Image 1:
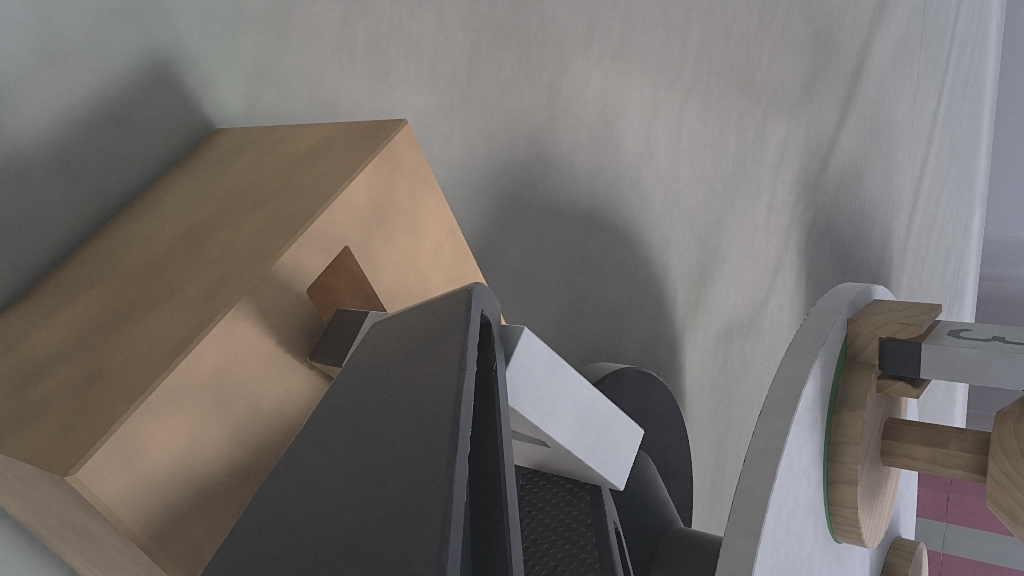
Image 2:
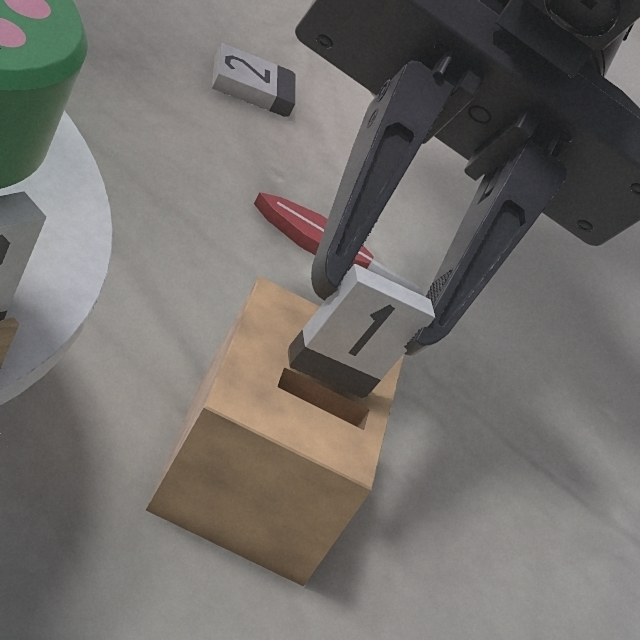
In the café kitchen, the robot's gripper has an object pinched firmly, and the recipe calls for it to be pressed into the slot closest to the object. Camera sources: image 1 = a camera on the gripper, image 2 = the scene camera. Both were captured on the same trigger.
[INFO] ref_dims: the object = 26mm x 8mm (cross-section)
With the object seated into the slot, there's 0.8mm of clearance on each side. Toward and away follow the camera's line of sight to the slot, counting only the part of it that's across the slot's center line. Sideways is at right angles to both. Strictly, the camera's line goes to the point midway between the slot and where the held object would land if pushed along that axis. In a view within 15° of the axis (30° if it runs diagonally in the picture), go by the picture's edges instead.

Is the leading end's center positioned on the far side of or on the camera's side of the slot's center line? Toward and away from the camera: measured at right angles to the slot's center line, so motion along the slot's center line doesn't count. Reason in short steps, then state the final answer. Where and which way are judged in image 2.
Image 2: leading end at (324, 375), slot at (323, 398)
Image 1: leading end at (382, 378), slot at (371, 339)
Let g be the gap along the axis, d the offset away from image 2's camera, and s the offset to the right in image 2
s ≈ -3.2 mm
In image 2 it looks 5.6 mm out along the axis: 0.79 g + 0.62 d = 5.6
In image 1 it looks 2.2 mm out along the axis: 0.73 g - 0.51 d - 0.46 s = 2.2
Solving: g = 3.9 mm, d = 4.1 mm
Answer: Far side
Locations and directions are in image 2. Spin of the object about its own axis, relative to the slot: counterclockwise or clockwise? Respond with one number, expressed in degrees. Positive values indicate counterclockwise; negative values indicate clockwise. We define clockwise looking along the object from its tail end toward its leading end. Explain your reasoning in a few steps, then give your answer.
Across its leading end, its midline runs from (286, 359) to (361, 391)
Matched to the slot, that would run from (287, 351) to (362, 399)
So it's rolled about 17° counterclockwise
Answer: 17
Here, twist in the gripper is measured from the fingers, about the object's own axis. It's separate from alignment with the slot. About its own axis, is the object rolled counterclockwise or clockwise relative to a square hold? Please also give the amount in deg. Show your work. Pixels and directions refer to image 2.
Across its leading end, its midline runs from (286, 359) to (361, 391)
Square in the fingers, that would run from (287, 351) to (361, 400)
So it's rolled about 18° counterclockwise
Answer: Counterclockwise, 18°
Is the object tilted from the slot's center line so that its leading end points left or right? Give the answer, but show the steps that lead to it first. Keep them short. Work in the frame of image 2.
Leading end at (324, 375)
30 mm back along its center line: (385, 303)
If it were straight, that would be at (371, 301)
The difference has a component of 12.2 px right
At about 3.67 px/mm, that's 12.2 / 3.67 = 3.3 mm
Its tail end leans asin(3.3 / 30) = 6° that way, so its leading end points left
Answer: Left
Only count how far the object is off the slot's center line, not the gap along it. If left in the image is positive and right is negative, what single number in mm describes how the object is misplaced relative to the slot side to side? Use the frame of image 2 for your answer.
+3.2 mm
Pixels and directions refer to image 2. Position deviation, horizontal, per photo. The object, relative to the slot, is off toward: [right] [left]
Left
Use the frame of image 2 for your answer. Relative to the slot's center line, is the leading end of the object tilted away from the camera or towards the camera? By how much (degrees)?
Towards, 7°
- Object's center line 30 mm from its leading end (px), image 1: (544, 408)
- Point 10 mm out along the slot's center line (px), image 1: (425, 347)
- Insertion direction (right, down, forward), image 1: [-0.82, -0.07, 0.57]
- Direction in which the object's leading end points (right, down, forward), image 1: [-0.72, -0.04, 0.69]
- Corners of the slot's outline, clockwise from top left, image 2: (284, 367), (369, 409), (364, 430), (277, 387)
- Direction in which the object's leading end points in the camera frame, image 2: [-0.55, 0.68, 0.49]
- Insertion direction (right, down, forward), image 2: [-0.42, 0.70, 0.58]
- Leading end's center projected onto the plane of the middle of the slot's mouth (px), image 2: (319, 385)
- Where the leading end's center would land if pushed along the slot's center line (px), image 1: (361, 374)
